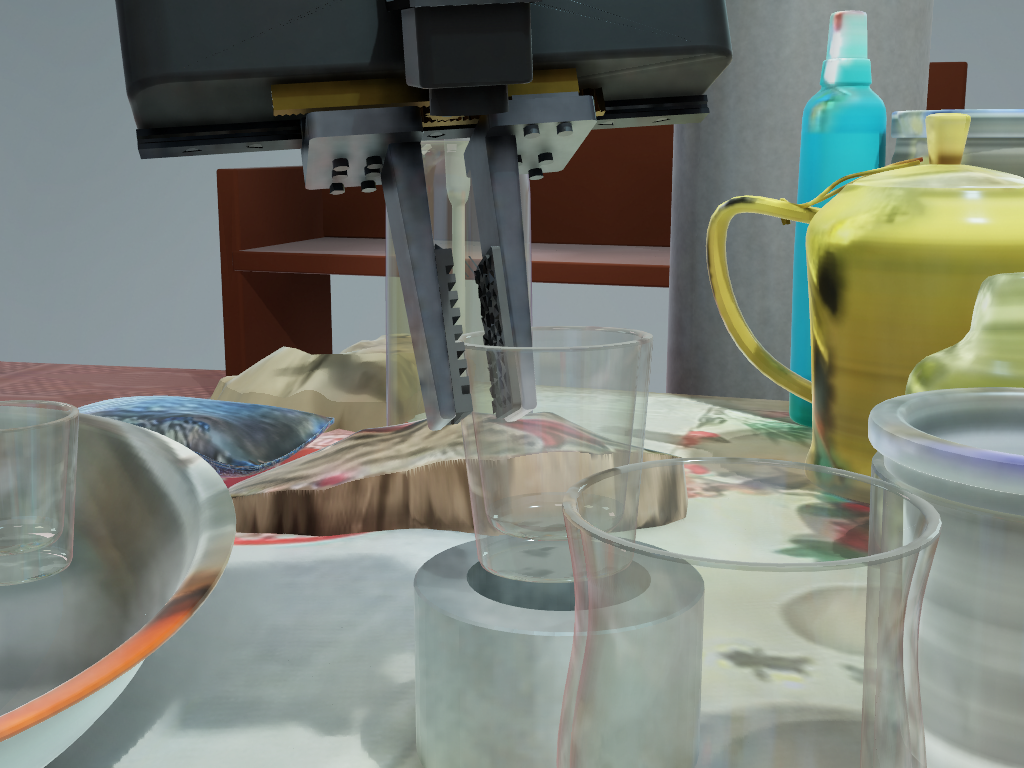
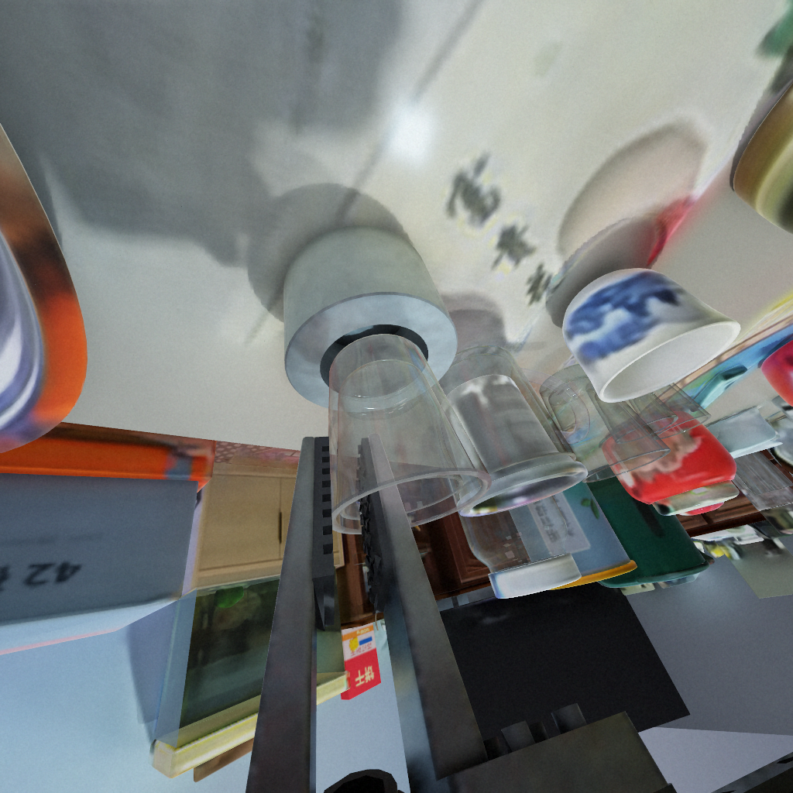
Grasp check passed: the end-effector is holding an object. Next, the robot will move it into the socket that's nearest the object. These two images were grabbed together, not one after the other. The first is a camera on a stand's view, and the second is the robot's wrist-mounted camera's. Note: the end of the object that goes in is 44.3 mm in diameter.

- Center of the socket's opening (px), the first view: (558, 576)
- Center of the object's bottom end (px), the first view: (555, 561)
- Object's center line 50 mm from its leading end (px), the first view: (552, 360)
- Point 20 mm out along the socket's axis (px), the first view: (559, 497)
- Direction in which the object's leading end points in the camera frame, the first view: [0.02, 0.99, 0.15]
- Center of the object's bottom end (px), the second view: (377, 369)
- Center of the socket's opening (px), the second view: (375, 366)
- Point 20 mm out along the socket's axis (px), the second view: (385, 406)
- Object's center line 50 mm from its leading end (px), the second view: (407, 489)
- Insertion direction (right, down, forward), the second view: [-0.22, -0.81, 0.54]
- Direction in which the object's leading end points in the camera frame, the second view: [-0.22, -0.78, 0.59]
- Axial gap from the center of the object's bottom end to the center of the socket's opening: 3.1 mm
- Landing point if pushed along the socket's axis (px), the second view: (376, 363)
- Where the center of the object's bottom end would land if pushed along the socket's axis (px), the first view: (555, 573)

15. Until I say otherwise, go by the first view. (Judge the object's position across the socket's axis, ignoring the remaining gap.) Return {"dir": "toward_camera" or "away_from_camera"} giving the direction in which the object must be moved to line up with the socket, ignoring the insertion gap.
{"dir": "toward_camera"}

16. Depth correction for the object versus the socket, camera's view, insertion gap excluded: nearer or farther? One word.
nearer

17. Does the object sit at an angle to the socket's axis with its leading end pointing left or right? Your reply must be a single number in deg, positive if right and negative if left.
1

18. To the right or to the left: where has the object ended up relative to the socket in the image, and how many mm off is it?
To the left, 0.7 mm

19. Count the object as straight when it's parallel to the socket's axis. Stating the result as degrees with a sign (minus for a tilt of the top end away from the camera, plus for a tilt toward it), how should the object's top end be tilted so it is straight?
+3°

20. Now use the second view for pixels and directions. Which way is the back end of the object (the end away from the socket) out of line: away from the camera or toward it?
Toward it
